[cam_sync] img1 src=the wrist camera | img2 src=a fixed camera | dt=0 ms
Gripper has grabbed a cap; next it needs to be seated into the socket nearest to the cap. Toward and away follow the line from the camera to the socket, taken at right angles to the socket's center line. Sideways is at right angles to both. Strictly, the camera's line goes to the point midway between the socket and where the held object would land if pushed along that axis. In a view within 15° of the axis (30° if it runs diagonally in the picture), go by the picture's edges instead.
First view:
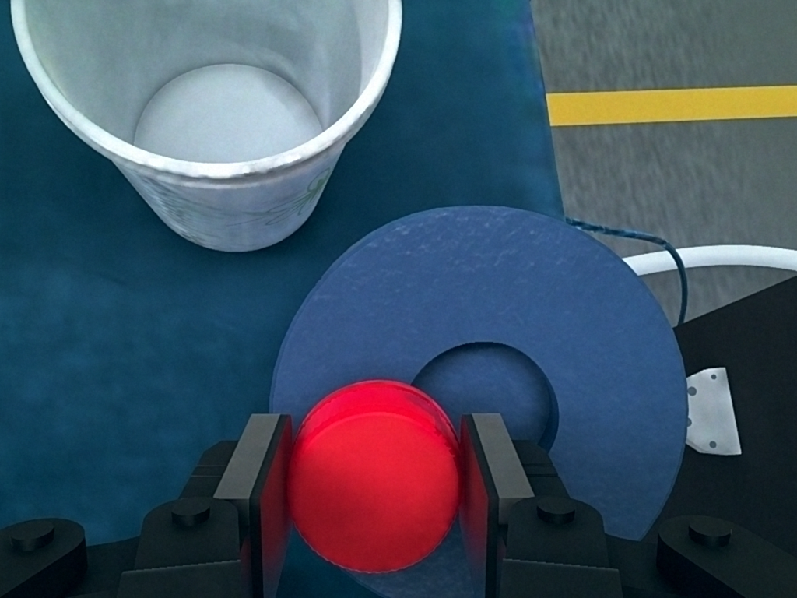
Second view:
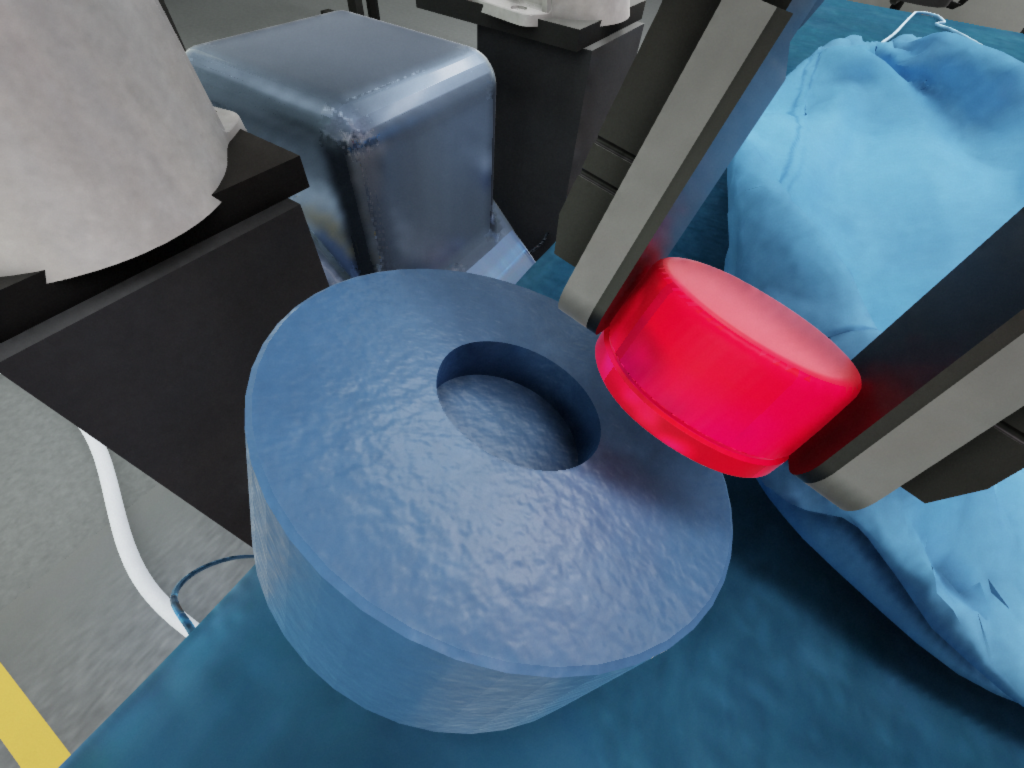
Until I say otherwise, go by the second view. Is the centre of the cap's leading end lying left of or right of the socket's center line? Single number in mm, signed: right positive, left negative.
22
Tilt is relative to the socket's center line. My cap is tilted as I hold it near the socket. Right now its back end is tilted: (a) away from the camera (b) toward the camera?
a
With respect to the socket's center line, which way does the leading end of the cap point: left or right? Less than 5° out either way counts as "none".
none
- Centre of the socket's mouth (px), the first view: (480, 418)
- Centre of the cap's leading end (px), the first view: (376, 460)
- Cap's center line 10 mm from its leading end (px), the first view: (376, 480)
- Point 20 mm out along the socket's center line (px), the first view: (494, 444)
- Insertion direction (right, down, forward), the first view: [-0.03, -0.11, 0.99]
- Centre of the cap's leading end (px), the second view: (682, 395)
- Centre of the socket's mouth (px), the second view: (522, 397)
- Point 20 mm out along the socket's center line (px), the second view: (568, 311)
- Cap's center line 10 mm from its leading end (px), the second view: (726, 346)
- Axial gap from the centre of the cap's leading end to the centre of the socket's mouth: 18 mm
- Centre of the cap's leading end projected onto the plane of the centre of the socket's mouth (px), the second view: (625, 461)
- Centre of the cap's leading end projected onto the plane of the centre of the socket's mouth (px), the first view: (376, 435)
